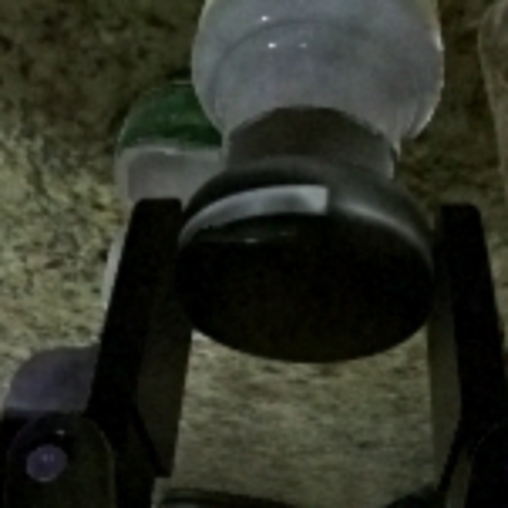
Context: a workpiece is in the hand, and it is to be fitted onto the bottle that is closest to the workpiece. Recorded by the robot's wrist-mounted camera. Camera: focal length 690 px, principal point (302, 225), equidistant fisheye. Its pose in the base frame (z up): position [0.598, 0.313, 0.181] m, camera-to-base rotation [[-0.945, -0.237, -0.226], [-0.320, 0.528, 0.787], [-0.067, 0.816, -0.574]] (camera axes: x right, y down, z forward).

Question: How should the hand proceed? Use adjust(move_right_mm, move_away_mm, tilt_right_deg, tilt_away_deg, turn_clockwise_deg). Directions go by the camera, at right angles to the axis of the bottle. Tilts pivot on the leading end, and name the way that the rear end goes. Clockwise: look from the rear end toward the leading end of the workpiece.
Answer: adjust(-0.3, 0.4, -1, 0, 0)
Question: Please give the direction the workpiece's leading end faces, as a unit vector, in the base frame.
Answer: [0.01, 0.01, -1.00]
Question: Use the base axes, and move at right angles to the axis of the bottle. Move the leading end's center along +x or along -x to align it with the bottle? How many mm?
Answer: +x, 0.2 mm
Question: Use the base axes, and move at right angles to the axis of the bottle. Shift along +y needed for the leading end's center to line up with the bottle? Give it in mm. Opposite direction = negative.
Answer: 0.5
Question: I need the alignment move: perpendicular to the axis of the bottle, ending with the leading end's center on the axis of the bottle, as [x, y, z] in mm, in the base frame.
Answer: [0.2, 0.5, 0.0]
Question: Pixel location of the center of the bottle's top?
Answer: (309, 170)
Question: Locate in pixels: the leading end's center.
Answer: (306, 235)
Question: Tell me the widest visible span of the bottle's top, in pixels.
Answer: 182 px
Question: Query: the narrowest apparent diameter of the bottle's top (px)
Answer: 116 px
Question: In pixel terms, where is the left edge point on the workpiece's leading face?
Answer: (183, 226)
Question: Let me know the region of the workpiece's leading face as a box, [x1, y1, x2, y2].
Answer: [183, 153, 430, 296]
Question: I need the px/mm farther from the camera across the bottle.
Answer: 3.7
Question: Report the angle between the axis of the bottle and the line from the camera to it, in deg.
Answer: 50 deg
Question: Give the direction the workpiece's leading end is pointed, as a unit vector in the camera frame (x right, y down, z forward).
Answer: [0.05, -0.81, 0.58]
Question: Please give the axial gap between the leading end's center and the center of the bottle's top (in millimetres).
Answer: 14.0 mm
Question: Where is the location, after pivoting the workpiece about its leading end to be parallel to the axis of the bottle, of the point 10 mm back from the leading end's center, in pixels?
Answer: (301, 288)
